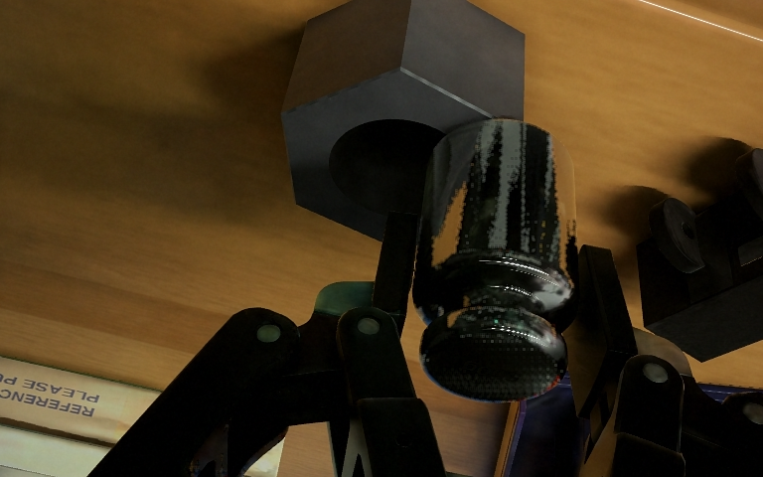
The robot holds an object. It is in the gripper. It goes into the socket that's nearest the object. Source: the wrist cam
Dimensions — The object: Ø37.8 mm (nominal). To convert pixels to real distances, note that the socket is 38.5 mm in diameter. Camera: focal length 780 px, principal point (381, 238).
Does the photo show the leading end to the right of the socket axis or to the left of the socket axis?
right
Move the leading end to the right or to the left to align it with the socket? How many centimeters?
2.6 cm left
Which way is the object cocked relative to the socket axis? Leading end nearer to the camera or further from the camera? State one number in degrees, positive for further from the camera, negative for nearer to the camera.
+2
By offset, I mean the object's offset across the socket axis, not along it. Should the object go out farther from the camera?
Yes
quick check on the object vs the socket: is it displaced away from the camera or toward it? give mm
toward the camera, 4 mm
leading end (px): (499, 171)
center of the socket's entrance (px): (399, 172)
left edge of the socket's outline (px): (328, 165)
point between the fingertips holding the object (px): (491, 253)
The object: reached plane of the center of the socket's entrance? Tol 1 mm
yes
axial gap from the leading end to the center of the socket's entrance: 0.1 cm
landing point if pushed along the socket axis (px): (499, 169)
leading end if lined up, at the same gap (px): (399, 173)
